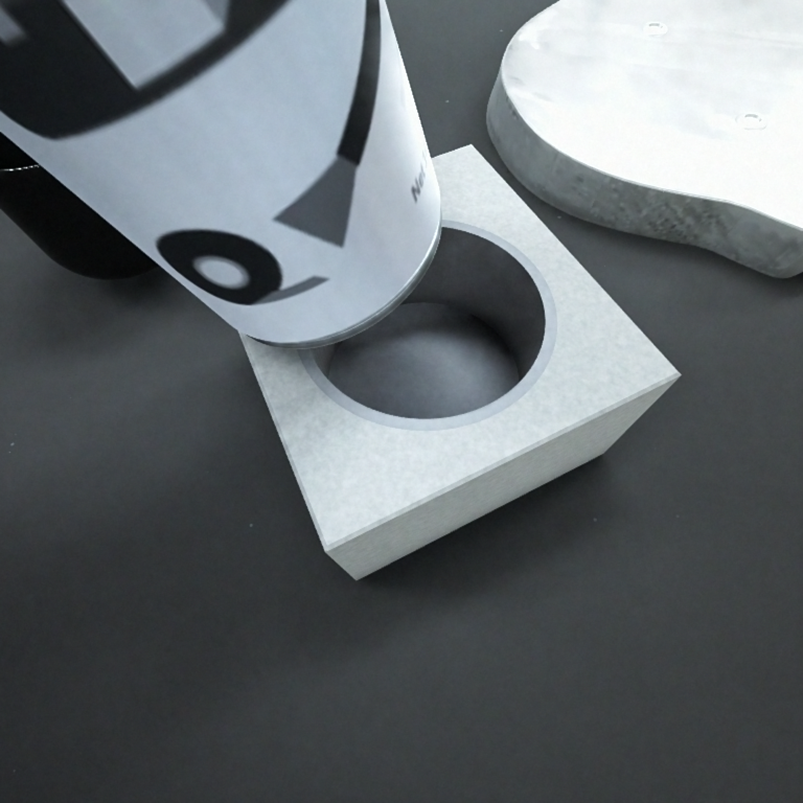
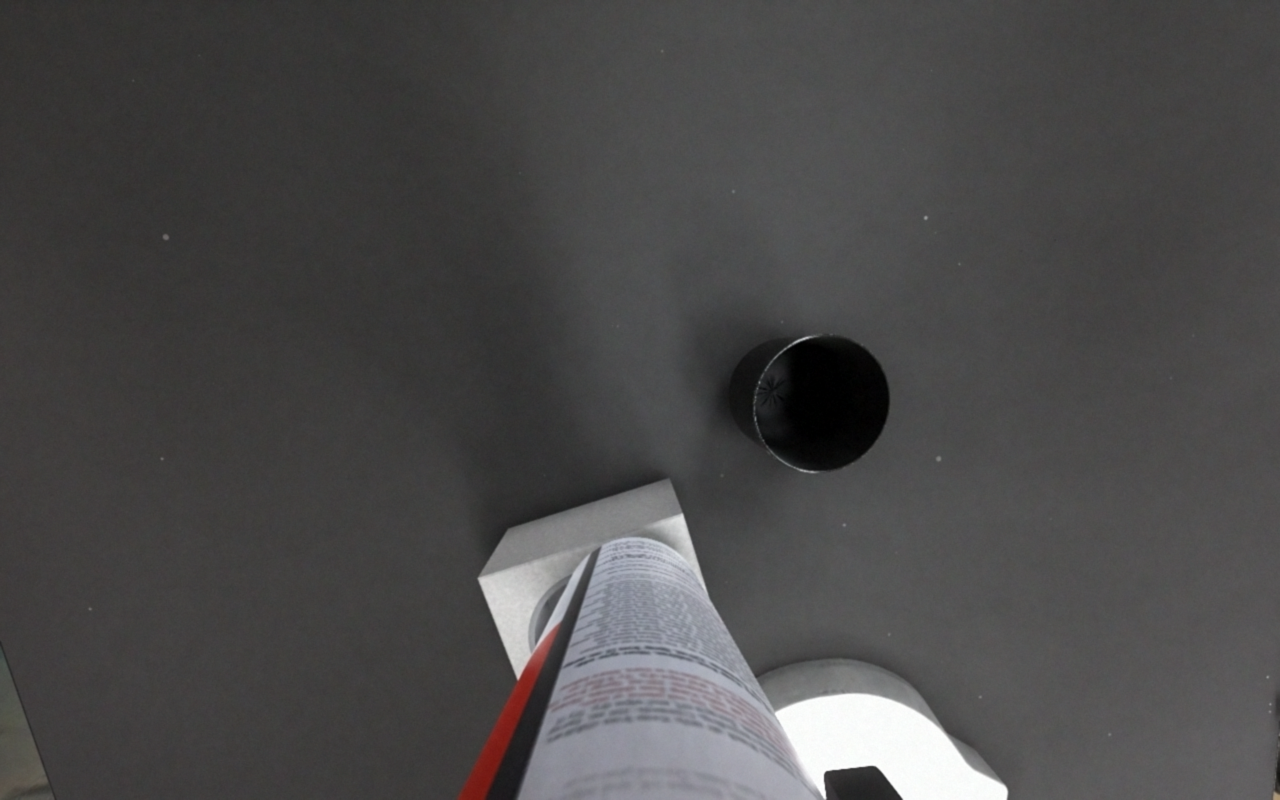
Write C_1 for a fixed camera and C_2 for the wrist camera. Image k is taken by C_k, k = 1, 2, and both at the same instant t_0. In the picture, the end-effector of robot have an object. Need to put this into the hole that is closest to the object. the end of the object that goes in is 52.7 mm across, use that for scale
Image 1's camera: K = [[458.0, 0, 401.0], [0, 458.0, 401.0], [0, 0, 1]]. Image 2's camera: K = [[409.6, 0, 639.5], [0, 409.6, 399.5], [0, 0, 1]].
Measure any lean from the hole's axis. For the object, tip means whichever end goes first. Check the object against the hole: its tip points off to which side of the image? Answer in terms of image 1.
Right
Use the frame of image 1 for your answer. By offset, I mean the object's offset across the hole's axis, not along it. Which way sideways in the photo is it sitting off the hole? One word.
left
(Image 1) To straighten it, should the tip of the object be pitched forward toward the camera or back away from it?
The tip should be pitched forward toward the camera.
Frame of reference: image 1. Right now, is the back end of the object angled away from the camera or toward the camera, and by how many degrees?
Toward the camera, 2 degrees
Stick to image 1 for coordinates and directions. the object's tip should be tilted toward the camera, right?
yes
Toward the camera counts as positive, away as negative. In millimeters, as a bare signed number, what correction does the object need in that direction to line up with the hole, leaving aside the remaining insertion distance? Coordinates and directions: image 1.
12.5
